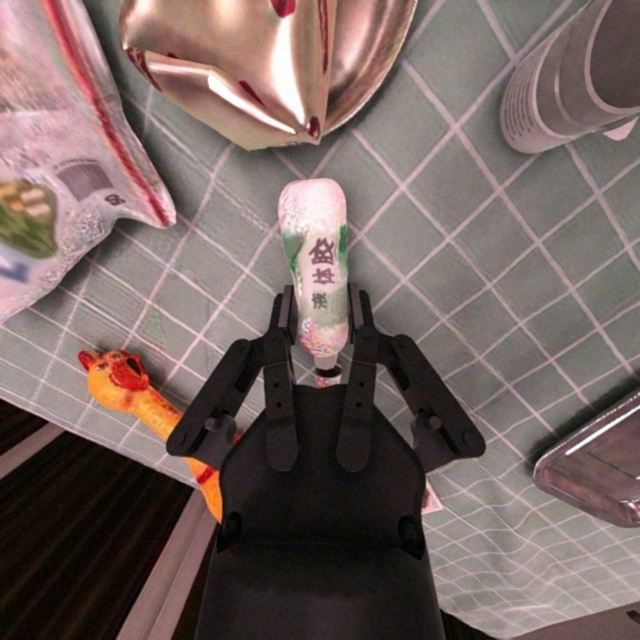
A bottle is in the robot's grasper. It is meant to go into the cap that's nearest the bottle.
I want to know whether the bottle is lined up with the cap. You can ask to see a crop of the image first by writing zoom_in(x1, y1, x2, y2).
zoom_in(260, 290, 400, 430)
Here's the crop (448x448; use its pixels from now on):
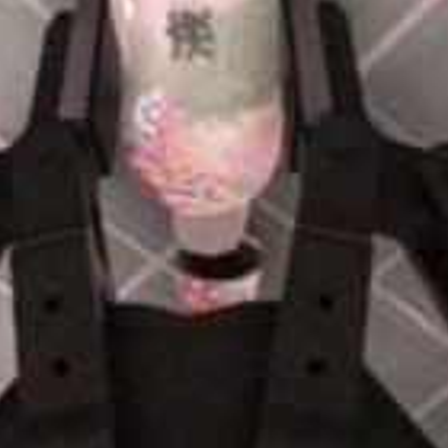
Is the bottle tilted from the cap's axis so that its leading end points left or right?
right
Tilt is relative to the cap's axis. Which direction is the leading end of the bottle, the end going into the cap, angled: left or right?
right
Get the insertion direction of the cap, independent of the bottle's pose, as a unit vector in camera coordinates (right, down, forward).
[0.02, 0.92, 0.39]
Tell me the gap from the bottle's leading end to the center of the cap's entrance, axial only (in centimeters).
0.98 cm
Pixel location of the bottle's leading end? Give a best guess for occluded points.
[212, 231]
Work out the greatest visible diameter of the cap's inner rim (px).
76 px
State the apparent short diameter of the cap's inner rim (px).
46 px
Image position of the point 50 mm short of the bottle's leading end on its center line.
[195, 41]
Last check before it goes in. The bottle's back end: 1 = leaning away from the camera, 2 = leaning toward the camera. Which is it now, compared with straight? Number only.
2
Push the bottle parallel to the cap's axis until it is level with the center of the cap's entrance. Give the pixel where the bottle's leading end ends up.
[213, 264]
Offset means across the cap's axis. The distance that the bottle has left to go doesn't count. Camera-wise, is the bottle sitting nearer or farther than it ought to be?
nearer
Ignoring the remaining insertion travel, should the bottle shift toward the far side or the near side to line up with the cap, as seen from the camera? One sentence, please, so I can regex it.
It should shift toward the far side.
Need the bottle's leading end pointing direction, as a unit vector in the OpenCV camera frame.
[0.09, 0.89, 0.45]
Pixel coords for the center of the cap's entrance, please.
[219, 256]
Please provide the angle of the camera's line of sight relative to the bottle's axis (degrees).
52.0°
